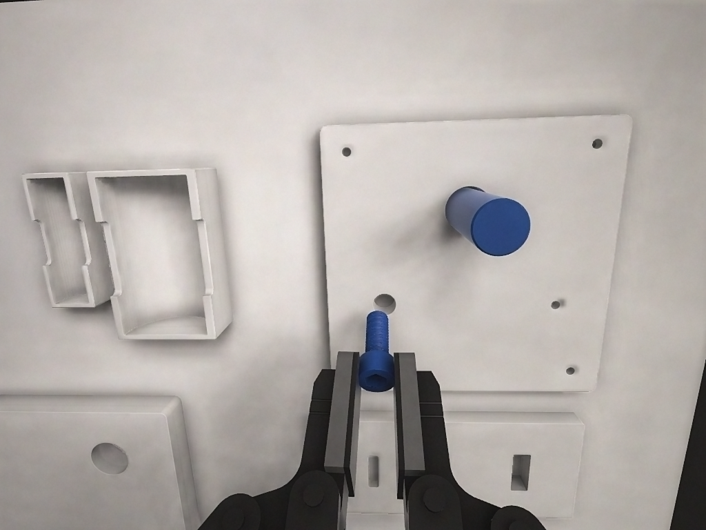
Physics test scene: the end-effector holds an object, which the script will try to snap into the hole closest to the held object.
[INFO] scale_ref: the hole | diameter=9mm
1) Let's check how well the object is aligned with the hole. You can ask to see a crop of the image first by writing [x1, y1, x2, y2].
[320, 270, 440, 390]
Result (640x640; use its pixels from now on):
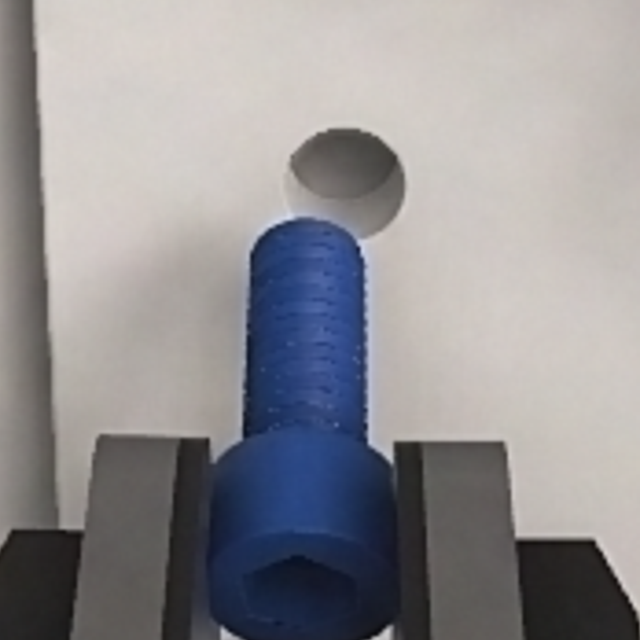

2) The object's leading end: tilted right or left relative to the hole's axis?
right

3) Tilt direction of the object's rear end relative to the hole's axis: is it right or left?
left

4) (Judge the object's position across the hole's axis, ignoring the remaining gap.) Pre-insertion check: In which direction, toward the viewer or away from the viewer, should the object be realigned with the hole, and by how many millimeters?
Toward the viewer, 1.6 mm

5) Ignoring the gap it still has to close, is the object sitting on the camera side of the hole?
No

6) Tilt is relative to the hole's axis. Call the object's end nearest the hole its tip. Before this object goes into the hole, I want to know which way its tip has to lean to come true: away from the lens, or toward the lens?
Away from the lens
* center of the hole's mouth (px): (344, 186)
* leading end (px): (307, 258)
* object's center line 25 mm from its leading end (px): (302, 551)
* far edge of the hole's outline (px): (345, 242)
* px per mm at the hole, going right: 13.1
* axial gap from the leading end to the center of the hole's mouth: 10.4 mm
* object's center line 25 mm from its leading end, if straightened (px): (308, 416)
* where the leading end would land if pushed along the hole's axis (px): (307, 207)
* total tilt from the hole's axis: 24.5°
